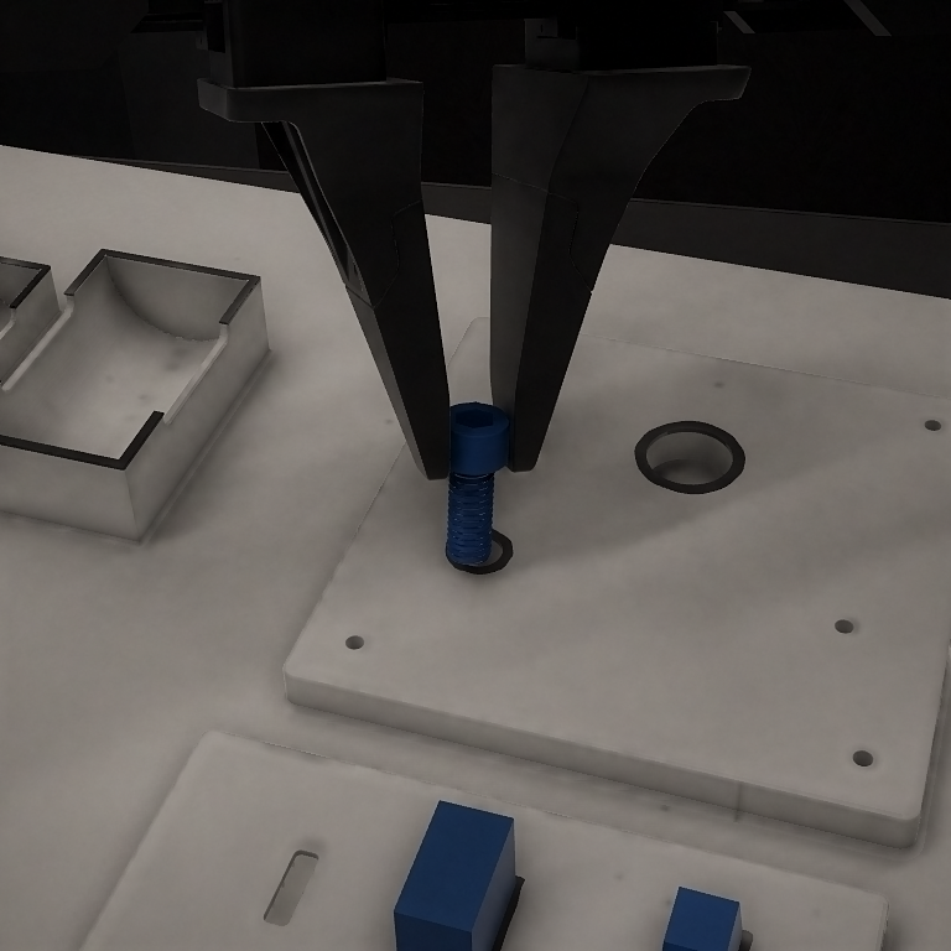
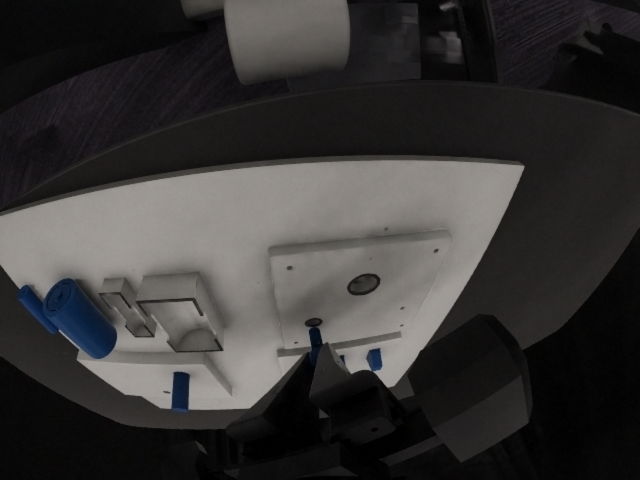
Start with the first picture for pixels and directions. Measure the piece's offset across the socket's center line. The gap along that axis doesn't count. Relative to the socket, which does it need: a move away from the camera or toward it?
away
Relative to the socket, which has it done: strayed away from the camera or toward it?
toward
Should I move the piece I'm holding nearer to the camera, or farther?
I should move it farther.
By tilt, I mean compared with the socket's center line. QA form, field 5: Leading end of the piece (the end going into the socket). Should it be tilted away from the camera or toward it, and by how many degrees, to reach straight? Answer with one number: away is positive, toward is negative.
11.2°
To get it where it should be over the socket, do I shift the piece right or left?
right
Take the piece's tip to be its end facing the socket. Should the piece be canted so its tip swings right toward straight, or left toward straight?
Right
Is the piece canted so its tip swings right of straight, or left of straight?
Left
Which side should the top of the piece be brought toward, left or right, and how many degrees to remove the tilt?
Left, 3.7°
